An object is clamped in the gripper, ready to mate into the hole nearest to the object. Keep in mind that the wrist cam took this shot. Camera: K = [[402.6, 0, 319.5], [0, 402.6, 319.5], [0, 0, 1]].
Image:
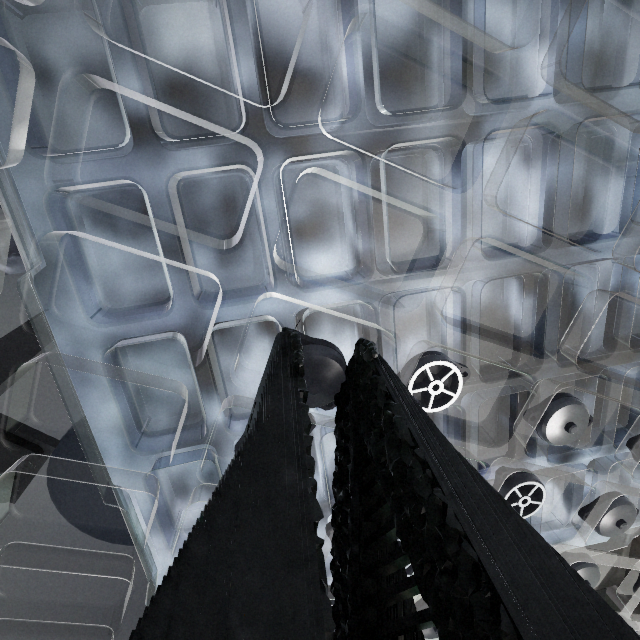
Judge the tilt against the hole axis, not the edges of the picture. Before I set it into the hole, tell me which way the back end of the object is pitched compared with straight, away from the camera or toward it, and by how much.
Away from the camera by 9°
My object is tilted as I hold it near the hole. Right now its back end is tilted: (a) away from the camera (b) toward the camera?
a
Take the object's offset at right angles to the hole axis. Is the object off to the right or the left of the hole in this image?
The left
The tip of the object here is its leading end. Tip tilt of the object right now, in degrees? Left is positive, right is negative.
-5°
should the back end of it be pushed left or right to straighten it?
right
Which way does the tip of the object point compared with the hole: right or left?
Right
